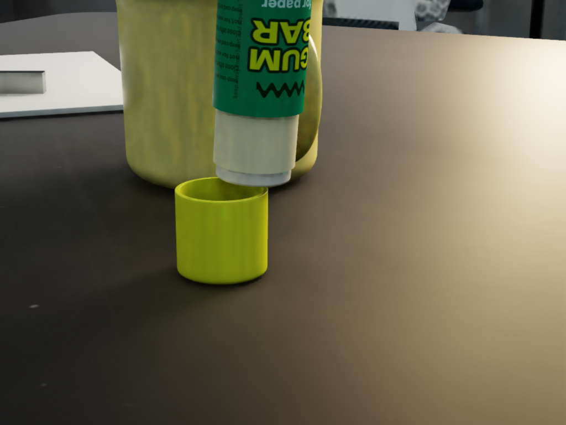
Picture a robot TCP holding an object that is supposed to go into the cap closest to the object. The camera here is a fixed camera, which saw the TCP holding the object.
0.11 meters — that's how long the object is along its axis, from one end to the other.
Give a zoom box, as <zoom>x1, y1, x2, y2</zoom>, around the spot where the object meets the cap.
<zoom>170, 0, 460, 290</zoom>
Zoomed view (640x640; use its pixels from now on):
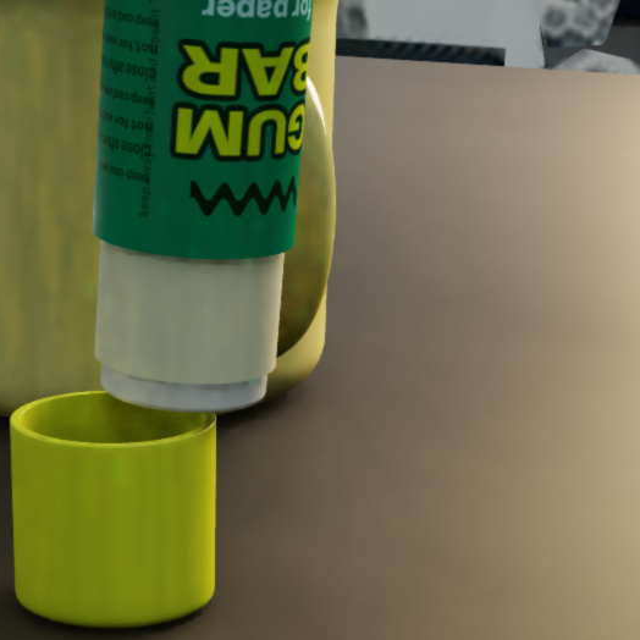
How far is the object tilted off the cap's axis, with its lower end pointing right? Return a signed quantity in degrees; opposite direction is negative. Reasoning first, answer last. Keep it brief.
Lower end at [183, 390]
50 mm back along its center line: [205, 55]
If it were straight, that would be at [182, 53]
The difference has a component of 22.5 px right
At about 6.98 px/mm, that's 22.5 / 6.98 = 3.2 mm
Its tail end leans asin(3.2 / 50) = 4° that way, so its lower end points left
Answer: -4
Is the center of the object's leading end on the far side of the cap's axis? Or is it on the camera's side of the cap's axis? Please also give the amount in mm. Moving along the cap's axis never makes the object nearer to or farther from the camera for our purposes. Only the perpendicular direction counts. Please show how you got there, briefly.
Lower end at [183, 390], cap at [113, 417]
Gap along the axis ≈ 3.2 mm
Pushed straight in, it lands at [183, 411]
Its miss has a component of 5.5 px away from the camera
Scale that way ≈ 1.8 px/mm
Offset = 5.5 / 1.8 = 3.1 mm
Answer: Far side, 3.1 mm
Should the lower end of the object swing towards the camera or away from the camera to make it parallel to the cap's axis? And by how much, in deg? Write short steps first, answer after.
Lower end at [183, 390]
50 mm back along its center line: [205, 55]
If it were straight, that would be at [182, 53]
The difference has a component of 0.8 px towards the camera
At about 0.86 px/mm, that's 0.8 / 0.86 = 0.9 mm
Its tail end leans asin(0.9 / 50) = 1° that way, so its lower end points away from the camera
Answer: Towards, 1 degree
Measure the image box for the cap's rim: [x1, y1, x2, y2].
[21, 392, 205, 443]
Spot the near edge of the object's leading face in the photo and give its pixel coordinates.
[184, 414]
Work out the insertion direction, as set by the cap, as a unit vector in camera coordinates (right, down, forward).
[-0.01, 0.96, 0.29]
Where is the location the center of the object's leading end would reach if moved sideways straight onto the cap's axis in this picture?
[113, 396]
